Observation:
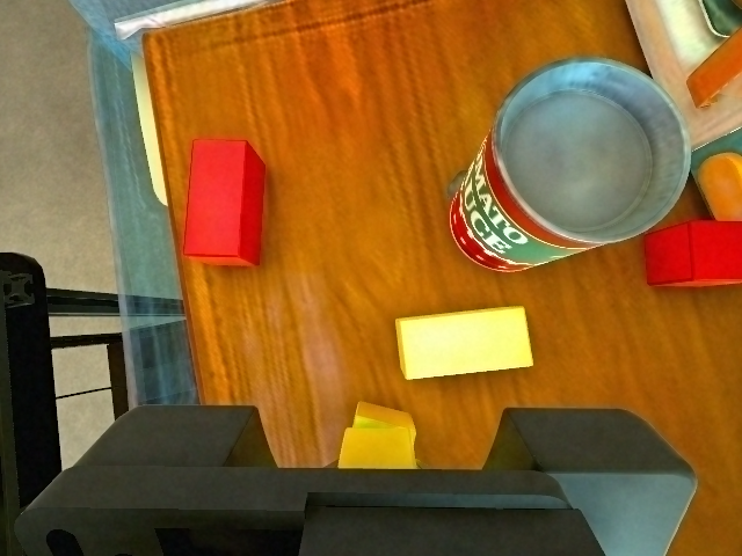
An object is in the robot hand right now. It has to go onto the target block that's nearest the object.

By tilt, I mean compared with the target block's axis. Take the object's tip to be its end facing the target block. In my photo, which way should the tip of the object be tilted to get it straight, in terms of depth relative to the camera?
Away from the camera

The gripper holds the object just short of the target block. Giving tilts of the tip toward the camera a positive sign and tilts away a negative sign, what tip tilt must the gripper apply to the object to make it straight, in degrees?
-13°

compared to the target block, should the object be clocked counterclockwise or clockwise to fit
clockwise
